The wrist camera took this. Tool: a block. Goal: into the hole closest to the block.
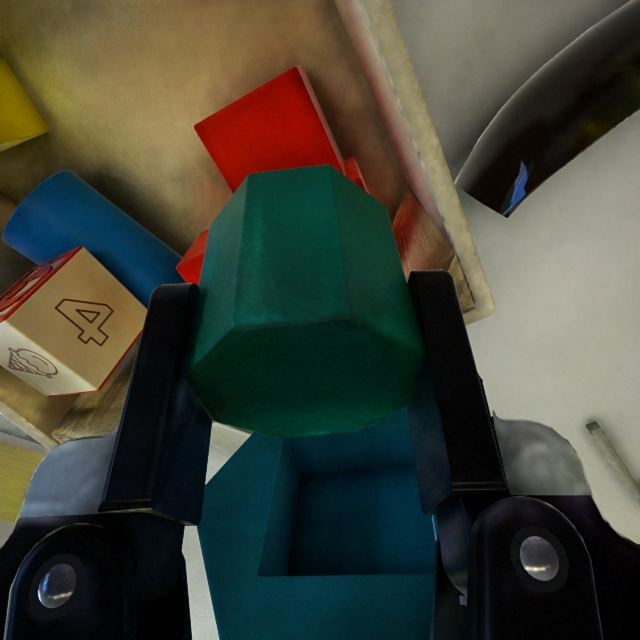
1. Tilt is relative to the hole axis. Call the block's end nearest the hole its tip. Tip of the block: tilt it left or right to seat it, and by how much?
Right by 3°

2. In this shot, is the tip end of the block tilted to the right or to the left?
It's tilted to the left.

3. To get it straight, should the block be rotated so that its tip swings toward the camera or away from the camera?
Toward the camera

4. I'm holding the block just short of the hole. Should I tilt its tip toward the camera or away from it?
Toward the camera.

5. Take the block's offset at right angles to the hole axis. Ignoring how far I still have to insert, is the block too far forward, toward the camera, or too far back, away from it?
It's too far back.

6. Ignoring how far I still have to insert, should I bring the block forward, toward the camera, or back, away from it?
I should bring it forward.

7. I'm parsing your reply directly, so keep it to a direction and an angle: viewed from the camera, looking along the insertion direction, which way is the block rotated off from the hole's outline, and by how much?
counterclockwise 5°
